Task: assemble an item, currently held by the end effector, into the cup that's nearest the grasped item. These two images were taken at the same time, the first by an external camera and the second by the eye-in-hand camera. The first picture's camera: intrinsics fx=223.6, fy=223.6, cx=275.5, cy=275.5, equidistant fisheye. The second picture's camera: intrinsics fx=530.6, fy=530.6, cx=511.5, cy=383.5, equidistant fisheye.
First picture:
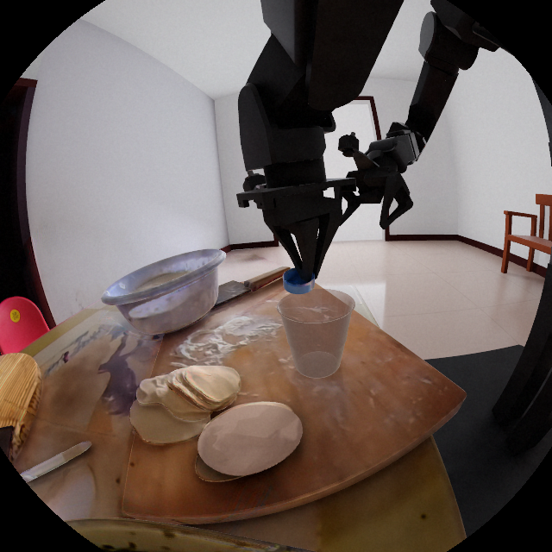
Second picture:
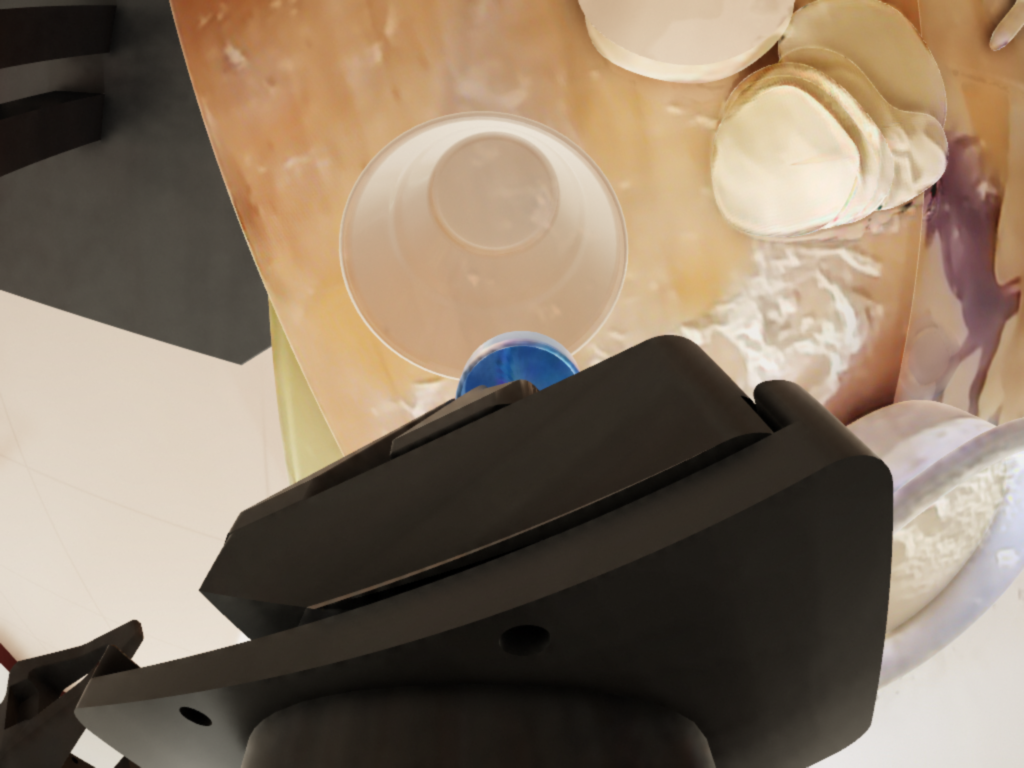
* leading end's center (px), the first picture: [299, 285]
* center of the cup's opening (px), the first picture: [315, 302]
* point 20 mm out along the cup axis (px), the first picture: [314, 282]
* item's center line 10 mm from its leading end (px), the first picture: [298, 277]
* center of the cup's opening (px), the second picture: [481, 259]
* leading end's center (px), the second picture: [521, 390]
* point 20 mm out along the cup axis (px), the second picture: [475, 291]
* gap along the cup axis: 6.8 mm
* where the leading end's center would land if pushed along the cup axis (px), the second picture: [521, 377]
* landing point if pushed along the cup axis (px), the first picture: [299, 291]
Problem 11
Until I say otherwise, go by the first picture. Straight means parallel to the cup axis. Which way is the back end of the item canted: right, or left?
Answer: It's canted right.
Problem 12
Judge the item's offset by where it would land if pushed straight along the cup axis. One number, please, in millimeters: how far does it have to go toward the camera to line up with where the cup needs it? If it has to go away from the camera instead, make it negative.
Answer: +32.8 mm
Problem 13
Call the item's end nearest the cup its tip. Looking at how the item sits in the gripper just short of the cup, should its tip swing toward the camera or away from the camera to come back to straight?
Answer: Its tip should swing 16° toward the camera.
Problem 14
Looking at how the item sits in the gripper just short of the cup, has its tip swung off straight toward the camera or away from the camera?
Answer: Its tip has swung 16° away from the camera.
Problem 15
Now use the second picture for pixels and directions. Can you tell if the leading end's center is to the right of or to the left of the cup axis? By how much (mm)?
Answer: 12.6 mm right
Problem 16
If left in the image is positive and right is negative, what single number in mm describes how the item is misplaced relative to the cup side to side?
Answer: -12.6 mm
